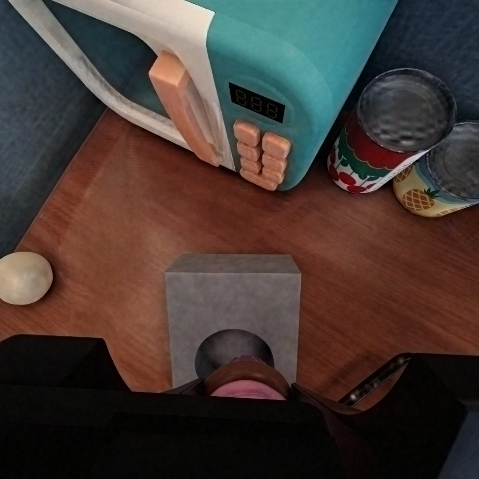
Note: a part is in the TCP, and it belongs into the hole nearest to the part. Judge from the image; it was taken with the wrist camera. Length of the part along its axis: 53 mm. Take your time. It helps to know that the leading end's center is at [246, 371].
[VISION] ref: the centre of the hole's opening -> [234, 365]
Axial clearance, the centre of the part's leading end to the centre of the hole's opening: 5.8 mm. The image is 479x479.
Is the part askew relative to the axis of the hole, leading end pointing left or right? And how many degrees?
left, 1°
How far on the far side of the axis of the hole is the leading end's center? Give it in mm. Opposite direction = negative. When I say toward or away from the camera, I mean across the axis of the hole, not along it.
-1
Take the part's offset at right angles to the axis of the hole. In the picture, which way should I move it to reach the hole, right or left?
left
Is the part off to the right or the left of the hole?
It's off to the right.
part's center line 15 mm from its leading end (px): [246, 391]
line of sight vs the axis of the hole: 40°
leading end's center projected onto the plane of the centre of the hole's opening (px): [246, 365]
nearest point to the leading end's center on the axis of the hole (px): [233, 371]
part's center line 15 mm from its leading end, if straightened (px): [246, 390]
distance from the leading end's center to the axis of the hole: 8 mm
